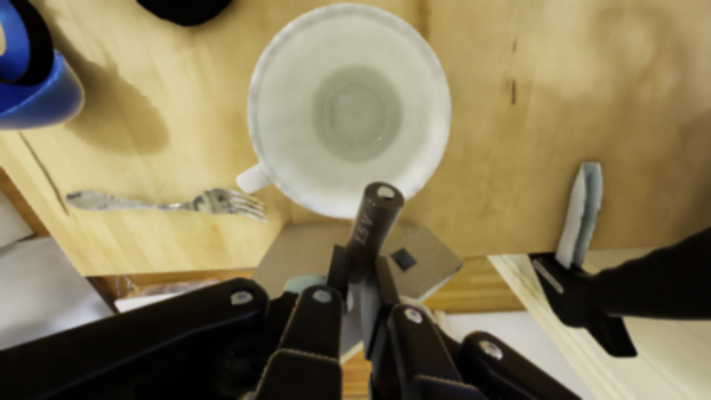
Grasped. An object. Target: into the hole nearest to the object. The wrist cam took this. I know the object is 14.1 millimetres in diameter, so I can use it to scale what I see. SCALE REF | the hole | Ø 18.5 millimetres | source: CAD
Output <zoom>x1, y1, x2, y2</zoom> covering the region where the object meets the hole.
<zoom>230, 190, 420, 380</zoom>
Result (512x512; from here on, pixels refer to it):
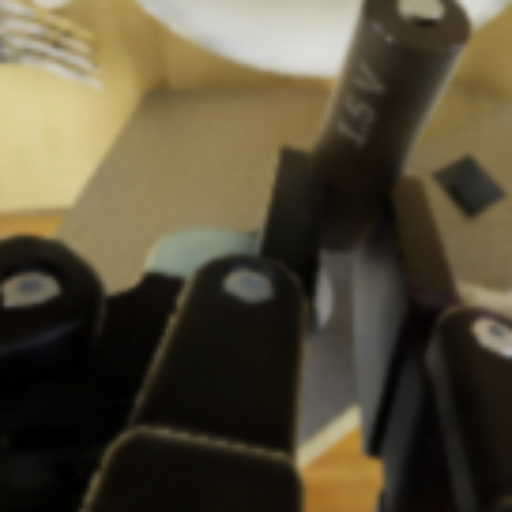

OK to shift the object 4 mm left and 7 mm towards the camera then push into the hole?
Yes. It's already straight, so go ahead.

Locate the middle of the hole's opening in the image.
[283, 293]

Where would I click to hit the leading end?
[332, 219]

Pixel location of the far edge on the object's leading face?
[343, 186]

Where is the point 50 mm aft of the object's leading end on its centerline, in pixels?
[420, 8]

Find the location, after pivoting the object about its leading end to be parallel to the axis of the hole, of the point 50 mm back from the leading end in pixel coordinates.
[410, 6]

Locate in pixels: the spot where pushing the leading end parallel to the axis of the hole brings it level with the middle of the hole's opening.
[314, 268]

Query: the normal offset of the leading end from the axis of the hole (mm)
8 mm
